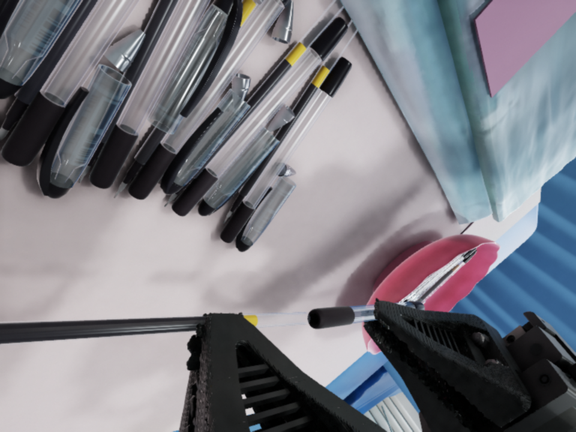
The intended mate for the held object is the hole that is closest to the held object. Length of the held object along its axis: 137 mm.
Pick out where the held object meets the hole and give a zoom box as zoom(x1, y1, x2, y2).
zoom(250, 270, 350, 370)
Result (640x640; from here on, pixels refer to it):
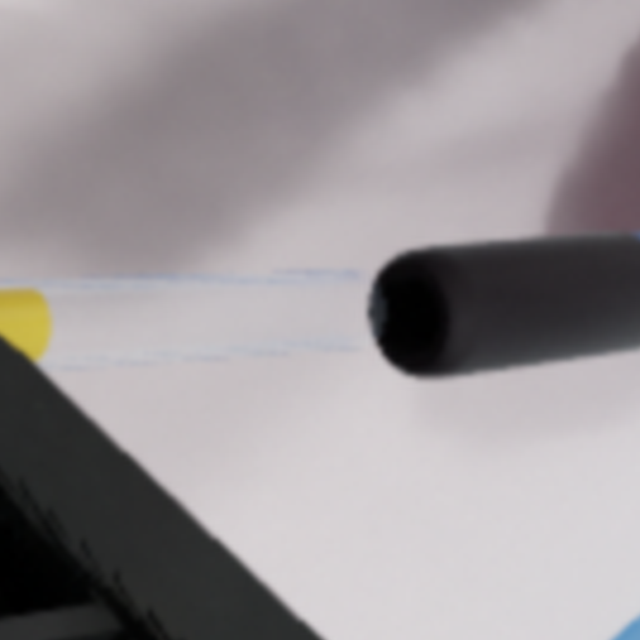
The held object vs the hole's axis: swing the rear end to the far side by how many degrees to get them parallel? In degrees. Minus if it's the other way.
0
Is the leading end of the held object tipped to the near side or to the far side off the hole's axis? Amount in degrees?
0°
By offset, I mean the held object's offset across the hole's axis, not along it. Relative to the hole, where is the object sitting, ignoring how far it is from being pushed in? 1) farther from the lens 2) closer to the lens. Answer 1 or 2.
1
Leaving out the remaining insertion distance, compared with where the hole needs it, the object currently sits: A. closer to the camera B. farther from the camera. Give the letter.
B
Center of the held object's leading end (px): [358, 308]
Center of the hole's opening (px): [408, 314]
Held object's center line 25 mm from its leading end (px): [100, 322]
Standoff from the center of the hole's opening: 0.2 cm
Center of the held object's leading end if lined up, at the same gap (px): [387, 316]
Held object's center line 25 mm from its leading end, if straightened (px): [100, 324]
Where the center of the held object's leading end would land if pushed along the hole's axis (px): [379, 307]
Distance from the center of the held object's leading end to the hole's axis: 0.3 cm
